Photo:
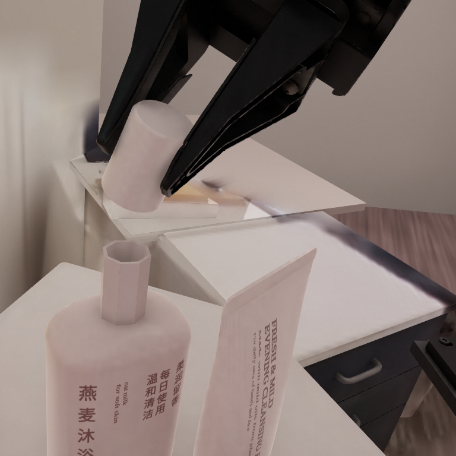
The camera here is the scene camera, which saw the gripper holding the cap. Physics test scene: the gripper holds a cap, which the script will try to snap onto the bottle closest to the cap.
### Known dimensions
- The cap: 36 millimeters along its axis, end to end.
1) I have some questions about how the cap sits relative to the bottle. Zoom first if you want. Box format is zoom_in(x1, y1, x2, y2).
zoom_in(0, 40, 260, 300)
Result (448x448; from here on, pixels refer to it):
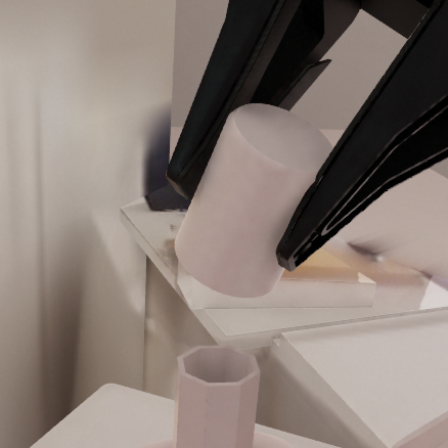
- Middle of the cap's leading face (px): (228, 258)
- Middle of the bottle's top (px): (218, 364)
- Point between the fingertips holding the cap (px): (238, 218)
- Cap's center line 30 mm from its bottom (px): (275, 159)
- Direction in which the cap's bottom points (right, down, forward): [-0.46, 0.67, 0.58]
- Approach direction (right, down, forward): [-0.16, 0.88, 0.44]
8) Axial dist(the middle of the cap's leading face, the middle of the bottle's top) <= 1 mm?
No
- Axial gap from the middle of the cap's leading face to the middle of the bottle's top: 26.5 mm
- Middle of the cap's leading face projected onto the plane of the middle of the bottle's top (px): (220, 355)
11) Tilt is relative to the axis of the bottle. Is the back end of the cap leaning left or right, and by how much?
Right, 16°
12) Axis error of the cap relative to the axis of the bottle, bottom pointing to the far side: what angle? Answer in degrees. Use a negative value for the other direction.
+16
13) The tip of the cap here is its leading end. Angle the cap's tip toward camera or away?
toward
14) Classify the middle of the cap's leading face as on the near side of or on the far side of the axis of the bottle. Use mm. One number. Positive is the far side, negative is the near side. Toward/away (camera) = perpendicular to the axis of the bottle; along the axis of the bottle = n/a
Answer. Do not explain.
+4.9
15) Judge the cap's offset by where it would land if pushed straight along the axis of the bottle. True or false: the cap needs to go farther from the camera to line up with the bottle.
False
